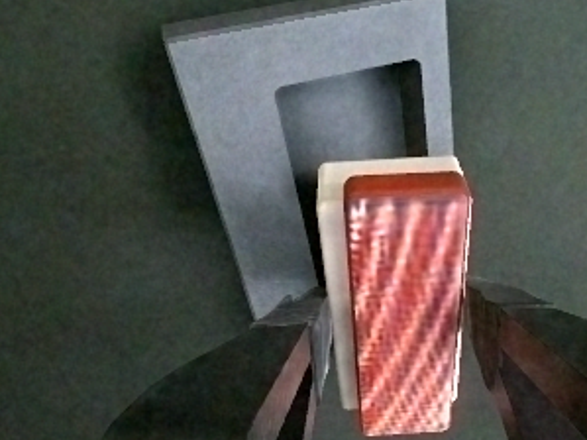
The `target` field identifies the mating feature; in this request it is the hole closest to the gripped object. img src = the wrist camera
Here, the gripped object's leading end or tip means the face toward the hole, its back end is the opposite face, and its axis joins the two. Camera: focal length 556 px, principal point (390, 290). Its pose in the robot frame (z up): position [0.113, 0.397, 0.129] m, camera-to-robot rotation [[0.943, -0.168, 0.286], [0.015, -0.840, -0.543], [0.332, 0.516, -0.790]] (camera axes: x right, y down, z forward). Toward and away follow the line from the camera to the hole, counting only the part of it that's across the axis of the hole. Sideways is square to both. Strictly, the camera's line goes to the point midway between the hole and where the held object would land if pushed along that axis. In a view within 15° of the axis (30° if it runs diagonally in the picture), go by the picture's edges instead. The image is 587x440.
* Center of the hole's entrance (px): (369, 208)
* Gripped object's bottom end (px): (391, 270)
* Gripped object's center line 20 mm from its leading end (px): (397, 317)
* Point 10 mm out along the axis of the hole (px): (380, 223)
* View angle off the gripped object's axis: 37°
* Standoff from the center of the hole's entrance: 8.4 mm
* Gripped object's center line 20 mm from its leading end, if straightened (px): (417, 308)
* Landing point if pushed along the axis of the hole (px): (382, 256)

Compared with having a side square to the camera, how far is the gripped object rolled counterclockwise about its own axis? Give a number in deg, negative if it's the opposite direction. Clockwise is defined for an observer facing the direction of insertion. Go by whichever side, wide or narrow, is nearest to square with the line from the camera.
-4

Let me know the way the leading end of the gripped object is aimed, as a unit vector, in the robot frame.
[0.26, 0.11, -0.96]

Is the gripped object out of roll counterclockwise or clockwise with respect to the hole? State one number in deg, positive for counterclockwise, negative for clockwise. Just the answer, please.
-4

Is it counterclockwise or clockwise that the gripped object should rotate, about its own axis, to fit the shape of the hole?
Counterclockwise

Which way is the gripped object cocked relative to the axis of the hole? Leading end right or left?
Right

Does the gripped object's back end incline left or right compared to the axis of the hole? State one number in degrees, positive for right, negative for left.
-16

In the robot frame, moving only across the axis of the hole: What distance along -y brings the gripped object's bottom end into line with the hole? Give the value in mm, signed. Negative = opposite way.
-16.0

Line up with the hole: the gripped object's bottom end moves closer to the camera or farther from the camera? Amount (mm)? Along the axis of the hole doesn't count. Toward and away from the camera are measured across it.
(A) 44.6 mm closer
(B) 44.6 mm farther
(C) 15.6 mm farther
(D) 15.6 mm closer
D

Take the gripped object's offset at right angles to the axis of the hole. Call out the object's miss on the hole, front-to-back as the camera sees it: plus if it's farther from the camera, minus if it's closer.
+15.6 mm

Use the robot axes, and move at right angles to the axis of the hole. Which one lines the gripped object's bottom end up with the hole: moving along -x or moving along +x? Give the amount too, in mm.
3.8 mm -x
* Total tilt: 16°
